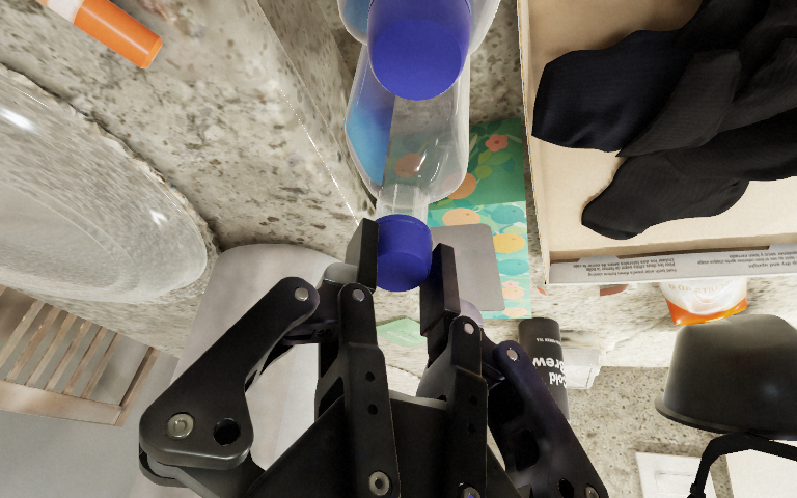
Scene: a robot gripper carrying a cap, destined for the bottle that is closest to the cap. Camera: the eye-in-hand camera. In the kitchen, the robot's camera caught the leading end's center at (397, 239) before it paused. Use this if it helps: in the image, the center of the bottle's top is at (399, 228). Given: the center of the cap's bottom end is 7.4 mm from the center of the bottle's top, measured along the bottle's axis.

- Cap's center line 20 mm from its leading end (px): (397, 270)
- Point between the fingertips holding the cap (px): (399, 246)
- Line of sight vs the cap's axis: 42 degrees
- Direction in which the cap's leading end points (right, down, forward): [-0.01, -0.69, 0.72]
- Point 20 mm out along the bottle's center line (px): (394, 265)
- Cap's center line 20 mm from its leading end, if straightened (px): (393, 277)
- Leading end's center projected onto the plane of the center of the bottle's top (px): (399, 225)
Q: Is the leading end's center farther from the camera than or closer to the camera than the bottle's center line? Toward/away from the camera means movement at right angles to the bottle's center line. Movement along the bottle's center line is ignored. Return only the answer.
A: Closer
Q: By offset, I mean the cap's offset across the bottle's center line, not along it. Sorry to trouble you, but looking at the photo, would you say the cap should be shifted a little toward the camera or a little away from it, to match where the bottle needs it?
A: away
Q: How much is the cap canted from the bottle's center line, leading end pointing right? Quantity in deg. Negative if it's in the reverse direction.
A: -5
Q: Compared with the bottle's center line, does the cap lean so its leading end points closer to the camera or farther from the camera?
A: Farther
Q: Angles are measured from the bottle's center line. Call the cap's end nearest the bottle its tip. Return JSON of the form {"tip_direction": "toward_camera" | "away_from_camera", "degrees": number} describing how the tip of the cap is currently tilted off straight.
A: {"tip_direction": "away_from_camera", "degrees": 16}
